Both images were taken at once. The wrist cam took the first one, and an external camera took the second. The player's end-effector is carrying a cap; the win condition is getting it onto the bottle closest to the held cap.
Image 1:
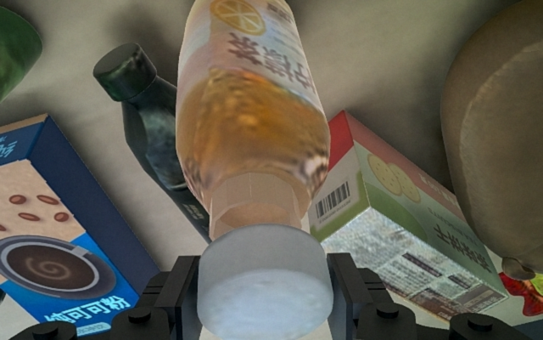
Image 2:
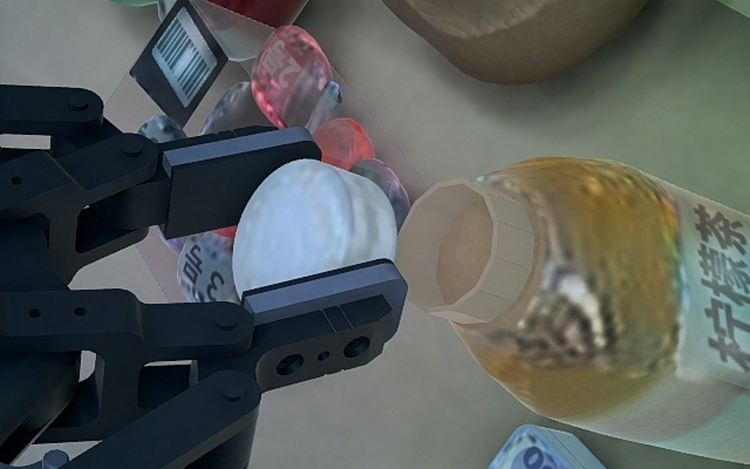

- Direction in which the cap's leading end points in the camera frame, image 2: [0.70, 0.23, 0.67]
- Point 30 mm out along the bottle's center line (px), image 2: [355, 216]
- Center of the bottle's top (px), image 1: [255, 232]
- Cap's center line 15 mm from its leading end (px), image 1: [265, 307]
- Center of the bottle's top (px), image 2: [444, 245]
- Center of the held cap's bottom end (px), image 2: [338, 256]
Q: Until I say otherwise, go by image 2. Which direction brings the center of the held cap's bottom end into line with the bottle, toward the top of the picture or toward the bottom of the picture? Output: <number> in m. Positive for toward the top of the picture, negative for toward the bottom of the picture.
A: 0.0100
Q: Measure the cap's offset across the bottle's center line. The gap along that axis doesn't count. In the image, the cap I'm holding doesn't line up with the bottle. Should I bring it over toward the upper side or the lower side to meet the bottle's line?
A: upper
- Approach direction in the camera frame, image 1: [-0.06, -0.66, 0.75]
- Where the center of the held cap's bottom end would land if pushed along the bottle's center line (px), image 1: [258, 207]
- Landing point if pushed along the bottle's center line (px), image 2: [410, 278]
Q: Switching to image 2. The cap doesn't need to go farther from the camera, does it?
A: No, it doesn't.
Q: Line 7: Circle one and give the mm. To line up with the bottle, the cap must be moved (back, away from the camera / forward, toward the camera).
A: Forward, toward the camera, 7.8 mm
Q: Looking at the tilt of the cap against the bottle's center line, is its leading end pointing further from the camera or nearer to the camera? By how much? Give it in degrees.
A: Nearer, 1°
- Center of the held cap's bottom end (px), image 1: [262, 264]
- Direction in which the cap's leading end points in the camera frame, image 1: [-0.08, -0.67, 0.74]
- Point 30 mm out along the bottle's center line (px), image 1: [259, 304]
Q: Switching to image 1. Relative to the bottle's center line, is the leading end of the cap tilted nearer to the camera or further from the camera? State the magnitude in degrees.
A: 0°
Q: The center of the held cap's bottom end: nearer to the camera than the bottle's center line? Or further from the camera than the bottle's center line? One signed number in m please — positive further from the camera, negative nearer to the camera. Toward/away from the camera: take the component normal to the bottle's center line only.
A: -0.0126
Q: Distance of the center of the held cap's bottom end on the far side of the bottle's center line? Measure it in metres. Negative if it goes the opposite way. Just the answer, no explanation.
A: -0.0126
